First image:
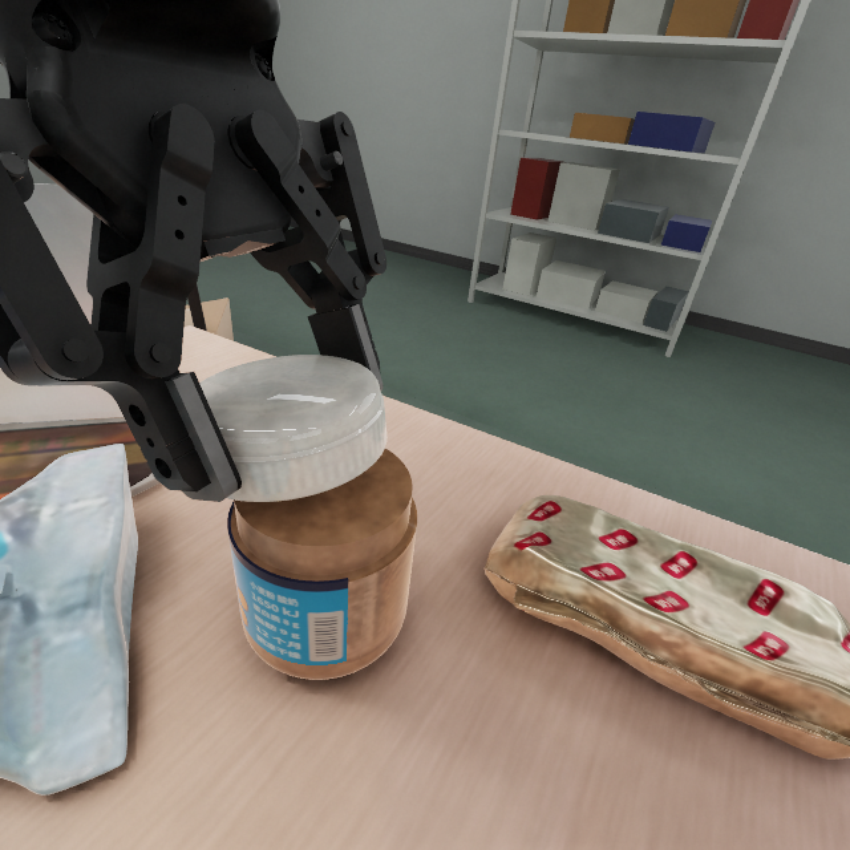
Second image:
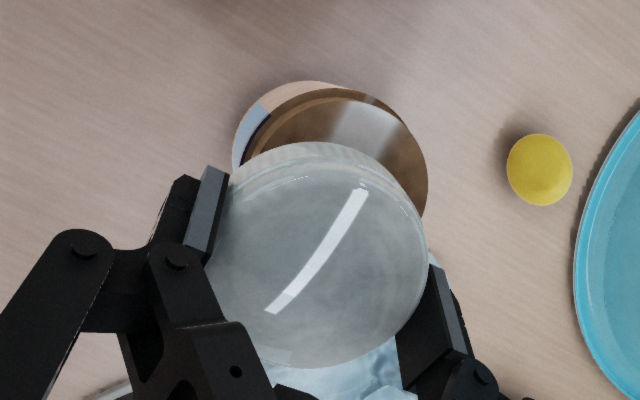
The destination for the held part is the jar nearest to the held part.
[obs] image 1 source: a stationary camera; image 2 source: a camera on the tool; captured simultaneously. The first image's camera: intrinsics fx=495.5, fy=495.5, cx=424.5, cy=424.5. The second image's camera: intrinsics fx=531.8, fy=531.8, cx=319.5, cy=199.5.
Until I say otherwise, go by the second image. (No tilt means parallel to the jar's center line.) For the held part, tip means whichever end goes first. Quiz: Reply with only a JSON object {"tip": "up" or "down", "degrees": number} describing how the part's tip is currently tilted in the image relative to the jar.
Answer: {"tip": "up", "degrees": 8}
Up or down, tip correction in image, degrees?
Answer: Down 8°
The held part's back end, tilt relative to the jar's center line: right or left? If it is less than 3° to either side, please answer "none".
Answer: left
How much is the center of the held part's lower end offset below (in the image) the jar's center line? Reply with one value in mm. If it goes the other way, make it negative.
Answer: +14.7
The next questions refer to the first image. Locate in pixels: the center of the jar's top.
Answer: (325, 481)
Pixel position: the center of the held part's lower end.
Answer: (292, 445)
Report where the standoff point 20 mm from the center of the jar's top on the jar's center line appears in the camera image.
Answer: (325, 435)
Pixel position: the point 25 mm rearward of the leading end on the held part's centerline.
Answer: (280, 383)
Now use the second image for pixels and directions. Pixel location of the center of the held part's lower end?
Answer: (309, 242)
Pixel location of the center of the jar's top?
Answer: (341, 193)
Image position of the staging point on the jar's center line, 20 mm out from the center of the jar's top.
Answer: (357, 210)
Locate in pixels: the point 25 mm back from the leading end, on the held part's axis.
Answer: (319, 283)
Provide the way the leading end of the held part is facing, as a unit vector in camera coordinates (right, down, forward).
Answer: [-0.13, -0.40, 0.91]
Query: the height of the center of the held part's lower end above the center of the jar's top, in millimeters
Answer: 5.7 mm
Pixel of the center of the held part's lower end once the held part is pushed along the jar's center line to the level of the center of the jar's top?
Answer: (306, 237)
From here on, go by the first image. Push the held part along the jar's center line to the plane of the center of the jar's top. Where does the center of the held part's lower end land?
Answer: (293, 458)
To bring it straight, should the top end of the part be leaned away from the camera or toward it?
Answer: Lean it 5 degrees toward the camera.
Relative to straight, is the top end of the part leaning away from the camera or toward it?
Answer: It leans 5 degrees away from the camera.
